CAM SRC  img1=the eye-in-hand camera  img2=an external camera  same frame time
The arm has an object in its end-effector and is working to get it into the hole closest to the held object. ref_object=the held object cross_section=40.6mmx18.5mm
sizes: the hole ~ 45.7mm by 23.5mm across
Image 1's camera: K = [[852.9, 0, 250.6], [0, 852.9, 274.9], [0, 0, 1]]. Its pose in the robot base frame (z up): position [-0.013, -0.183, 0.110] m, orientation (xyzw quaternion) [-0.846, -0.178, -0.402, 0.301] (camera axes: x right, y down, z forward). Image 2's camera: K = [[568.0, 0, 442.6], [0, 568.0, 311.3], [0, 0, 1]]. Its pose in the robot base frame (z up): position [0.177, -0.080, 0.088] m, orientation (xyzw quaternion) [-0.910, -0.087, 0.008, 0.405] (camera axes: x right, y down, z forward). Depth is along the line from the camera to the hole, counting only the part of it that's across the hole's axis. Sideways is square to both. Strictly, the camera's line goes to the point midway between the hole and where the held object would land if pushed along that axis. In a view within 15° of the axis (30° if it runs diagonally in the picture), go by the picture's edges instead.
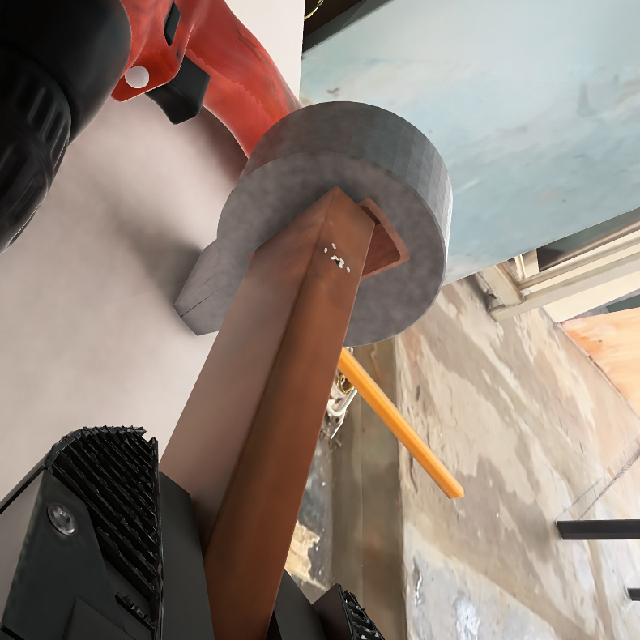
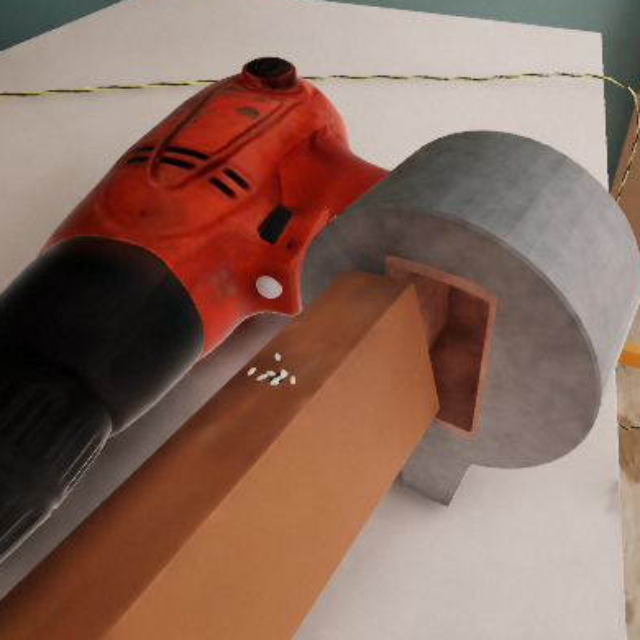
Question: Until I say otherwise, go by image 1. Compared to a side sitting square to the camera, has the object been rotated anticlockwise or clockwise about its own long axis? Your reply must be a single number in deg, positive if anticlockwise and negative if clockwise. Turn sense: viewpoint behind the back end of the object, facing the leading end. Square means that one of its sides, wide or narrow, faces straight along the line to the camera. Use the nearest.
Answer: -27.9
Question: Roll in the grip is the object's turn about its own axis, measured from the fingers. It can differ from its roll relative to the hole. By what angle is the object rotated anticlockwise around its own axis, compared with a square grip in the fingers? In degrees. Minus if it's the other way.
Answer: -0.9
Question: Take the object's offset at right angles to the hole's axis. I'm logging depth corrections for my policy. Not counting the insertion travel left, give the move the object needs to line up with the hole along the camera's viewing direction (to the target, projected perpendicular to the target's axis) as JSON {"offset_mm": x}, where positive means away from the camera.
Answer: {"offset_mm": 7}
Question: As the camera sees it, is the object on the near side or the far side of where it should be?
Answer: the near side
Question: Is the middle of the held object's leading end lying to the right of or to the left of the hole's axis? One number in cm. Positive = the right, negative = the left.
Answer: -0.7
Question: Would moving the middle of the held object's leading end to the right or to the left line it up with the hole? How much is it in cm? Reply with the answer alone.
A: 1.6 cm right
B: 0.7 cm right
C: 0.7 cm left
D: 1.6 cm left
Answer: B
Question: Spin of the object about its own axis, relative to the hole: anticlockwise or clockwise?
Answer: Anticlockwise
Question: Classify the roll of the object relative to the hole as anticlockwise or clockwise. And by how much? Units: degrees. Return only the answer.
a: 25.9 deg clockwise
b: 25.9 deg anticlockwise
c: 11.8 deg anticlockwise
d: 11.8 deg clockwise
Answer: c
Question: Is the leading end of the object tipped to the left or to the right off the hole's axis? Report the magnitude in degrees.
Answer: Right, 0.7 deg
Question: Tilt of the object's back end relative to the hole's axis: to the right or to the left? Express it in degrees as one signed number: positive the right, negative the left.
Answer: -0.7
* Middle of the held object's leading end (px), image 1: [313, 237]
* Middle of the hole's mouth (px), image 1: [327, 257]
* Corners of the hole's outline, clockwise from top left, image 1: [254, 256], [367, 202], [404, 257], [292, 306]
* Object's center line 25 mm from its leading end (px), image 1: [297, 280]
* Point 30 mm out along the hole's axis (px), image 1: [311, 310]
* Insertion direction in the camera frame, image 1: [0.24, -0.56, 0.79]
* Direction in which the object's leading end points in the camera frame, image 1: [0.25, -0.57, 0.79]
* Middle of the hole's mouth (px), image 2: [434, 355]
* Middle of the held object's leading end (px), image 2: [394, 343]
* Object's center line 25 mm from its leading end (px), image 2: [333, 419]
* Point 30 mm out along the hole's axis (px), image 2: [365, 450]
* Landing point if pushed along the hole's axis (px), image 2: [398, 338]
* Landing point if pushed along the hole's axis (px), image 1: [314, 234]
